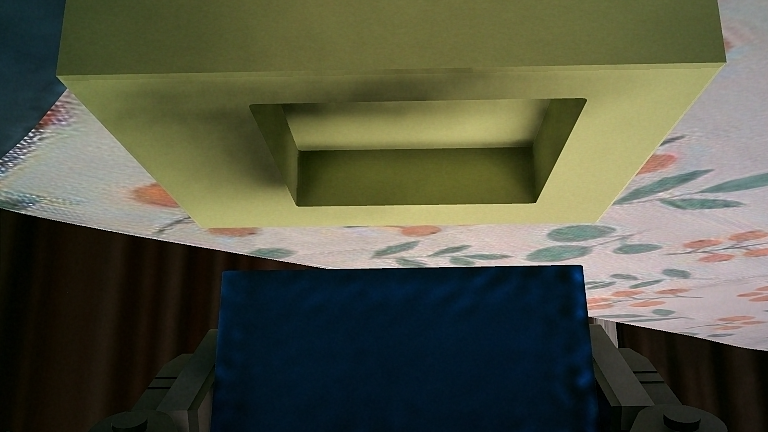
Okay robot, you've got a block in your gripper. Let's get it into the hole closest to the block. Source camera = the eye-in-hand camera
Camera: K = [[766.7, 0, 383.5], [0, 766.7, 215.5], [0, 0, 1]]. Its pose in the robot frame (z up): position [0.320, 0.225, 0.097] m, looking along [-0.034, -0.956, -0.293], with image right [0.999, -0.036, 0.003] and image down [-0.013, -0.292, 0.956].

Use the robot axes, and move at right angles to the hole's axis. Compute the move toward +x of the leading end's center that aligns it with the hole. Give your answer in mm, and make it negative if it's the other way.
3.2

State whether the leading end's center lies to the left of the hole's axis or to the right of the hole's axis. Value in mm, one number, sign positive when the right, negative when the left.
-3.2

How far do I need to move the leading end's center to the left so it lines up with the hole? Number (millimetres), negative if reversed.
-3.2

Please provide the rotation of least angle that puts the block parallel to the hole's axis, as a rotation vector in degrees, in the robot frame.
[5, 0, 0]

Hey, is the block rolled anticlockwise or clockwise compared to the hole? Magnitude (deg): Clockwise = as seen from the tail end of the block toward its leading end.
0°

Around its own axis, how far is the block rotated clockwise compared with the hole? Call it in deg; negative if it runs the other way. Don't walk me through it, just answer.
0

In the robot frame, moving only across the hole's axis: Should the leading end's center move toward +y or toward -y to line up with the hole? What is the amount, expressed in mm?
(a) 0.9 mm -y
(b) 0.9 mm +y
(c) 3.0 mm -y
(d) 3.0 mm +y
c

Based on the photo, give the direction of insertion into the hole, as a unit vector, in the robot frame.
[0.00, 0.00, -1.00]

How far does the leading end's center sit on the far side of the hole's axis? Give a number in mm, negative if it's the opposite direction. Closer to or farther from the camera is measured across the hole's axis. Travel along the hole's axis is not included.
-3.0

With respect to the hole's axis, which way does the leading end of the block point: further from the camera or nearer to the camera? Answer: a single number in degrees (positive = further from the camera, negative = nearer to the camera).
5

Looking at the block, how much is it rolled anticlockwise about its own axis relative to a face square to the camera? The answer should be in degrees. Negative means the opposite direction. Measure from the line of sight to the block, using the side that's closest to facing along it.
1

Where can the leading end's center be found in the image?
(403, 315)

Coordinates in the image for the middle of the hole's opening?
(416, 162)

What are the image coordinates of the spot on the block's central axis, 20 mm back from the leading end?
(405, 411)

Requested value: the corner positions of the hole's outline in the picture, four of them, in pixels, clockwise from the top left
(247, 104), (588, 97), (535, 203), (296, 206)

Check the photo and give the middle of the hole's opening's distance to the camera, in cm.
17.6 cm

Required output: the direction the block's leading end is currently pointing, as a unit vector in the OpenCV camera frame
[-0.01, -0.92, 0.38]

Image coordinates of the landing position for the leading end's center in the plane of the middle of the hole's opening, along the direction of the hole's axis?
(402, 157)
